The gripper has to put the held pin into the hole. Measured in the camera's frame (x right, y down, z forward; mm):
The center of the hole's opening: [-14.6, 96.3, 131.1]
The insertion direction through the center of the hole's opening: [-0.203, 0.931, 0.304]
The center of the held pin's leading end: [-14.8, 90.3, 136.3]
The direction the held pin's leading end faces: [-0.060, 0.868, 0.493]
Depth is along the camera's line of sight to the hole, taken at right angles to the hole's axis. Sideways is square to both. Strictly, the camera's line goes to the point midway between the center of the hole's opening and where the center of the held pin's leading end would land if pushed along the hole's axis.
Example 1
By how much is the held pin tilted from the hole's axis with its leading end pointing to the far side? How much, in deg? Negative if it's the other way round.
12

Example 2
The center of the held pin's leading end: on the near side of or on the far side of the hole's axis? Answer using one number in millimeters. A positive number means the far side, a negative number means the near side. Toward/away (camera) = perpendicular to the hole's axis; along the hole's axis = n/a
6.6

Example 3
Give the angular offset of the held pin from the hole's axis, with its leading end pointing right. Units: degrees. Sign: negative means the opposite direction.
7

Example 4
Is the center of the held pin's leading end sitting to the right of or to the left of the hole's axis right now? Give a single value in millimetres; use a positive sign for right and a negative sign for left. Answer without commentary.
-1.8
